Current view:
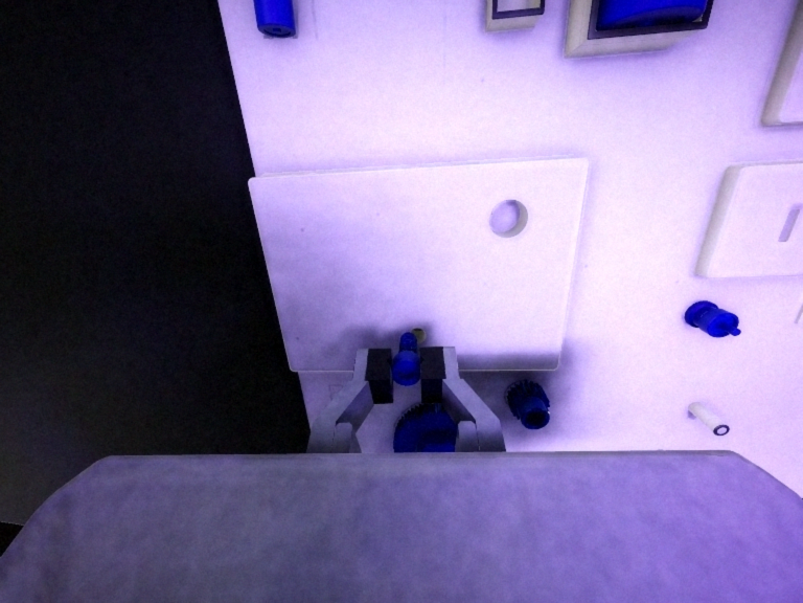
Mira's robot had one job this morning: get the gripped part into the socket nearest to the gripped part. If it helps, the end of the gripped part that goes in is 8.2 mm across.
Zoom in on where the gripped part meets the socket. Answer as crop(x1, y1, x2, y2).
crop(370, 290, 480, 400)
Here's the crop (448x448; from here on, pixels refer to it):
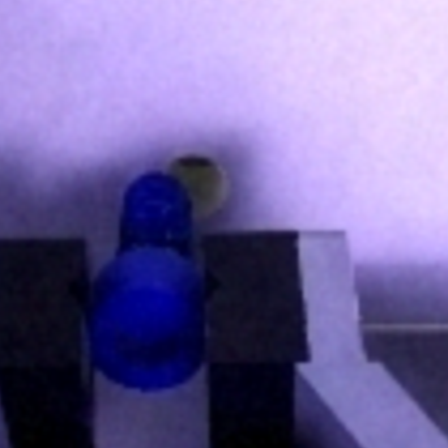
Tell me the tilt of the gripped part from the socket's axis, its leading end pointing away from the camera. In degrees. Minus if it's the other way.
0.3
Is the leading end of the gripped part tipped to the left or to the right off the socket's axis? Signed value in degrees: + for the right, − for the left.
-1.2
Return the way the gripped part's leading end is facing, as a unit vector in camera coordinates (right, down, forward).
[0.05, -0.39, 0.92]
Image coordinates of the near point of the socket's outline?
[195, 157]
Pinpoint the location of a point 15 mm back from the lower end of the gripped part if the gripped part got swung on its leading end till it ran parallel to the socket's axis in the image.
[150, 268]
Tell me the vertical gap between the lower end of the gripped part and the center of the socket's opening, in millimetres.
11.5
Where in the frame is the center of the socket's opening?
[193, 187]
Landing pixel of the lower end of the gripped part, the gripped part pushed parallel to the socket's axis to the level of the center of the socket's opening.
[161, 158]
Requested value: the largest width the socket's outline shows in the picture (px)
69
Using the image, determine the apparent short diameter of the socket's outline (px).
60
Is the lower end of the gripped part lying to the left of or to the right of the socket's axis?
left
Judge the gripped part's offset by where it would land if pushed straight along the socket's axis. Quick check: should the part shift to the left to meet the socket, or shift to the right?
It should shift to the right.
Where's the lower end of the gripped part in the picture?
[157, 201]
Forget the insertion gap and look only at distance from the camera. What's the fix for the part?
Move it away from the camera.
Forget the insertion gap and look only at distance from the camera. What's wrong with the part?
Too close to the camera.
